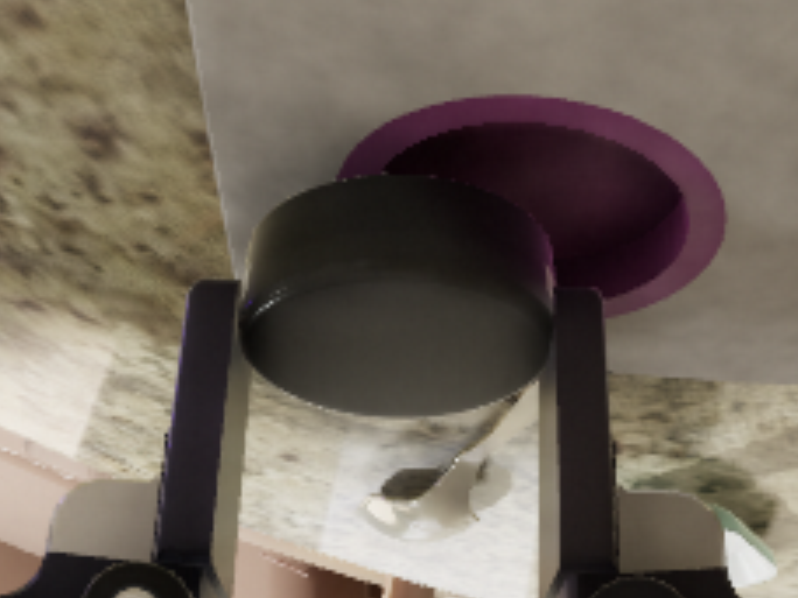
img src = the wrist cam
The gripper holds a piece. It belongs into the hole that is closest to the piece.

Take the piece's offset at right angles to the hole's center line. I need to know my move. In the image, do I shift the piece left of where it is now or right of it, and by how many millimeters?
Right of it, 16 mm
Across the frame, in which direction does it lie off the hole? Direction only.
left
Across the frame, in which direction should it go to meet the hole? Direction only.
right
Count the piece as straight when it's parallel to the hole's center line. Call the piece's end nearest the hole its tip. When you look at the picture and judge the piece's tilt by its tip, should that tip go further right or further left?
The tip should go further right.
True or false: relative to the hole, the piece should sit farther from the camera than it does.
False
